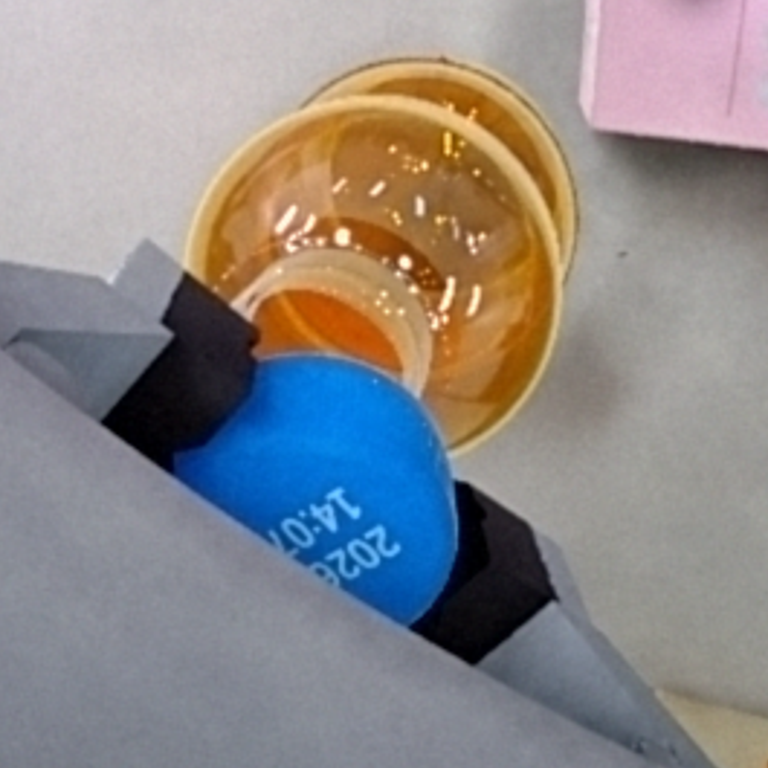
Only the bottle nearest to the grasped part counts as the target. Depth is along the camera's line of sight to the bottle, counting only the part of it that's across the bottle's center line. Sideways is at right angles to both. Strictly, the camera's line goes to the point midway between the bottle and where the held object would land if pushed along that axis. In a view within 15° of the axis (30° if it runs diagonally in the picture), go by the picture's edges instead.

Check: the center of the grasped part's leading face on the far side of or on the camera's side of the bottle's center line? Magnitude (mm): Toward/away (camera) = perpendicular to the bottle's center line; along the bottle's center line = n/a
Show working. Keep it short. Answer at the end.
Leading end at x=307, y=472, bottle at x=312, y=374
Gap along the axis ≈ 16.8 mm
Pushed straight on, it lands at x=346, y=404
Its miss has a component of 8.2 px away from the camera
Scale that way ≈ 7.42 px/mm
Offset = 8.2 / 7.42 = 1.1 mm
=> 1.1 mm to the far side

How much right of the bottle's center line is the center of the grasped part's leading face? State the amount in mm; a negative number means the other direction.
5.3
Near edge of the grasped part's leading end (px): x=374, y=365
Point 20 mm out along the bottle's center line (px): x=258, y=452
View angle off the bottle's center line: 28°
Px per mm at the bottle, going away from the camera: 7.4
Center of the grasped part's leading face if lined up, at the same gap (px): x=268, y=438
